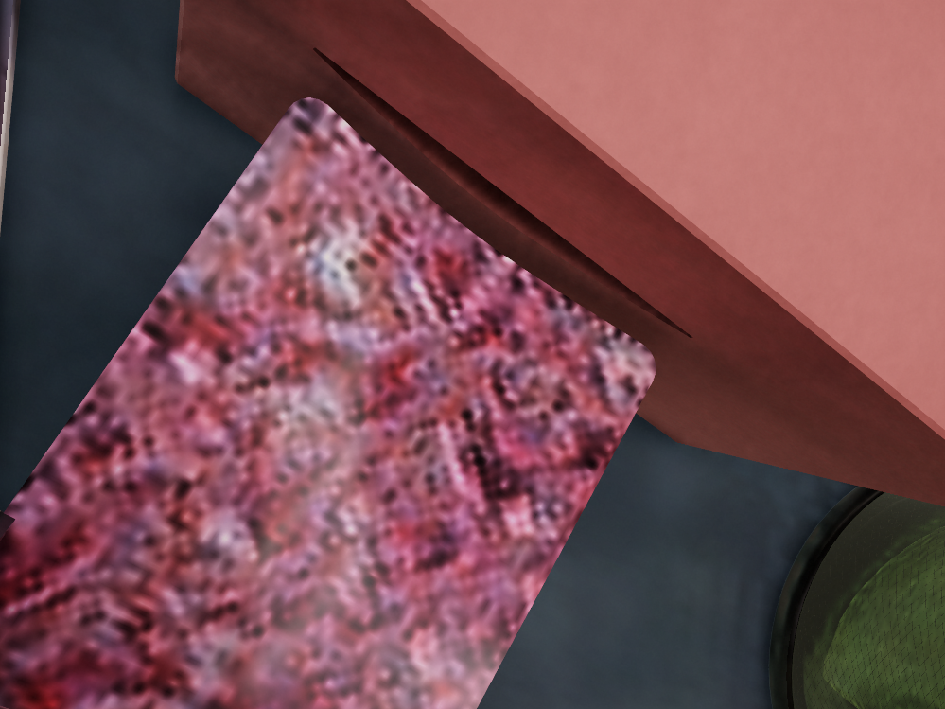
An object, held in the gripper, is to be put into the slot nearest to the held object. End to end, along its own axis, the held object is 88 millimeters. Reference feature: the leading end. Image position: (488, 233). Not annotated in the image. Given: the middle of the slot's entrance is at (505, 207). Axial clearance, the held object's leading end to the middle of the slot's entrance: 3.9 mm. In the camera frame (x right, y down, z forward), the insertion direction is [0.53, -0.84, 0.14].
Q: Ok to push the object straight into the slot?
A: Not yet. Swing the object's rear end 4° away from the camera, pivoting on its leading end. Then push it straight in.
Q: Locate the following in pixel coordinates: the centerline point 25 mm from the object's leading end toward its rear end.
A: (382, 406)
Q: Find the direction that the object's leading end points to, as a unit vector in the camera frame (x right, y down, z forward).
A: [0.50, -0.84, 0.21]
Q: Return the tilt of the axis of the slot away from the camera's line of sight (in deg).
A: 73
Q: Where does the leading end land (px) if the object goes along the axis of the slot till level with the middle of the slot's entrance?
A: (504, 208)
